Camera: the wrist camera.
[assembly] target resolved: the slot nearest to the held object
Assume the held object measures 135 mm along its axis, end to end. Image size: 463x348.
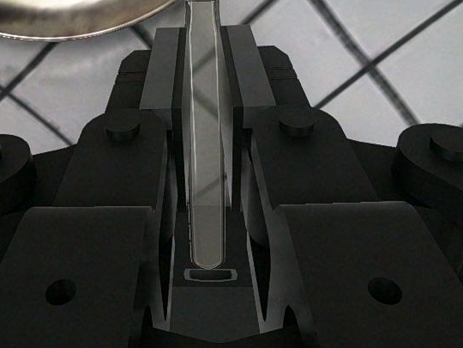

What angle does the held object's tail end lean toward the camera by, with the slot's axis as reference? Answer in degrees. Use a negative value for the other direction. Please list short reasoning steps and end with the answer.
If it were straight, the held object would be seen about 46° from end-on
It's seen about 42° from end-on
Its tail end leans 46 - 42 = 4° toward the camera, so its leading end points away from the camera
Answer: 4

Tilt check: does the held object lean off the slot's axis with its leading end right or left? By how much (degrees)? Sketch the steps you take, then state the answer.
Leading end at [208, 269]
50 mm back along its center line: [204, 134]
If it were straight, that would be at [208, 126]
The difference has a component of 4.0 px left
At about 3.82 px/mm, that's 4.0 / 3.82 = 1.0 mm
Its tail end leans asin(1.0 / 50) = 1° that way, so its leading end points right
Answer: right, 1 degree

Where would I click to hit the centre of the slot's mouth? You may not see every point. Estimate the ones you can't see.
[210, 275]

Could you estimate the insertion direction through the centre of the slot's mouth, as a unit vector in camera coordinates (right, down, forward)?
[0.03, 0.90, 0.43]

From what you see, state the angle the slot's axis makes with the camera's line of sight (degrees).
46 degrees

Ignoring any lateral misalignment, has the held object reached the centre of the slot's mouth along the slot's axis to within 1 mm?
yes

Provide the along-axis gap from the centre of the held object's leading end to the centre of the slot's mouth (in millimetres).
0.5 mm

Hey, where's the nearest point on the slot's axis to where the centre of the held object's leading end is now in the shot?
[210, 273]

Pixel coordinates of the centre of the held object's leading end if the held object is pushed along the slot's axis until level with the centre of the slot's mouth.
[208, 270]
